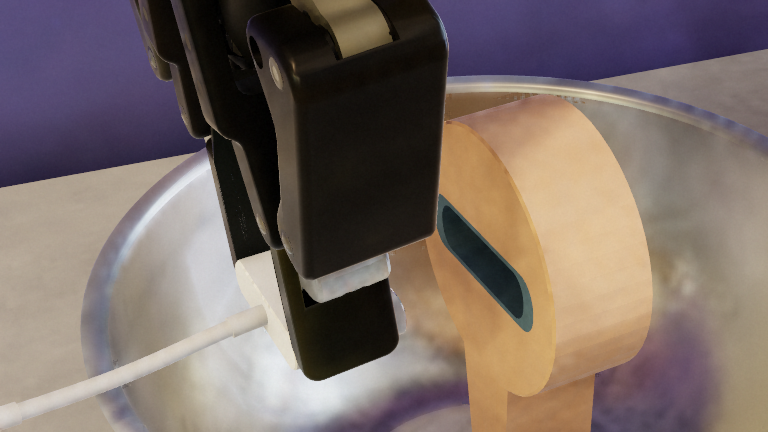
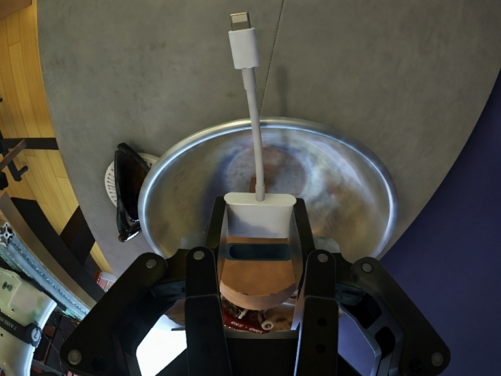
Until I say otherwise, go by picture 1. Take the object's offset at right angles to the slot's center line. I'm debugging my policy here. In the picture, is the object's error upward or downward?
Upward

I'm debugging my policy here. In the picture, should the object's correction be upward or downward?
Downward

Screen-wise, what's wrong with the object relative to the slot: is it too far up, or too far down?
It's too far up on the screen.

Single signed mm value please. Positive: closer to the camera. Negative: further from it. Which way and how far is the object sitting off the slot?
3
